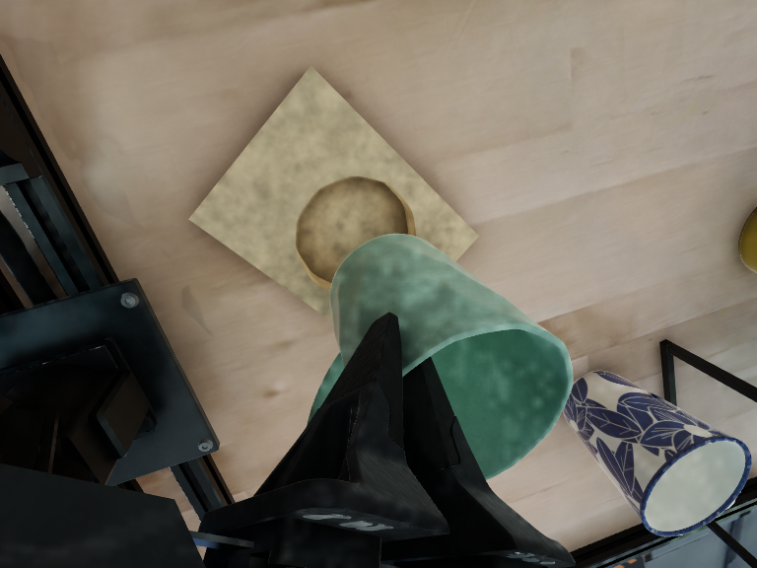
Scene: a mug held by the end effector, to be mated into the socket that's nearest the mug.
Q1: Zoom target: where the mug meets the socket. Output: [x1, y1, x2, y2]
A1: [170, 140, 560, 530]
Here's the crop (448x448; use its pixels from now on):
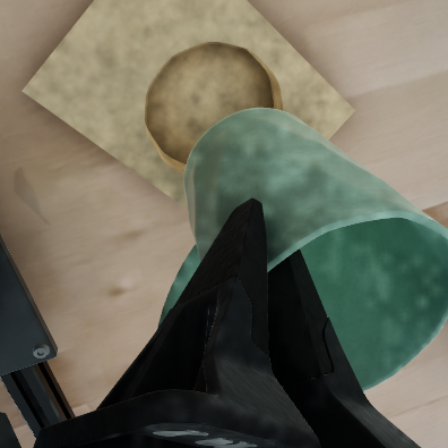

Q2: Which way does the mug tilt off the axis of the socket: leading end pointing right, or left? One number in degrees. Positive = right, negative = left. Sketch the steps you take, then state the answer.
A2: Leading end at (251, 170)
50 mm back along its center line: (288, 229)
If it were straight, that would be at (280, 214)
The difference has a component of 9.3 px right
At about 2.36 px/mm, that's 9.3 / 2.36 = 3.9 mm
Its tail end leans asin(3.9 / 50) = 4° that way, so its leading end points left
So: -4

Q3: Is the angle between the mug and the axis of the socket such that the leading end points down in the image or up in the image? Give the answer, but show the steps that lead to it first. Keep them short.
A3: Leading end at (251, 170)
50 mm back along its center line: (288, 229)
If it were straight, that would be at (280, 214)
The difference has a component of 17.0 px down in the image
At about 2.2 px/mm, that's 17.0 / 2.2 = 7.7 mm
Its tail end leans asin(7.7 / 50) = 9° that way, so its leading end points up in the image
So: Up

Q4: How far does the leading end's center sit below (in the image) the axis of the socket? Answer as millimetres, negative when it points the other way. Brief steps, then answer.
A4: Leading end at (251, 170), socket at (215, 114)
Gap along the axis ≈ 19.8 mm
Pushed straight in, it lands at (242, 157)
Its miss has a component of 44.7 px down in the image
Scale that way ≈ 1.81 px/mm
Offset = 44.7 / 1.81 = 24.7 mm
So: +24.7

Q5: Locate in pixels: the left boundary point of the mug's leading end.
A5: (184, 178)

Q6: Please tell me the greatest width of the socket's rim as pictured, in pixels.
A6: 141 px

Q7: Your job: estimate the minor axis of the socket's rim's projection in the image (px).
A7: 135 px

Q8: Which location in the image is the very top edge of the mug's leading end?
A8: (255, 107)

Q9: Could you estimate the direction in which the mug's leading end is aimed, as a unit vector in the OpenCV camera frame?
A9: [-0.29, -0.48, 0.83]
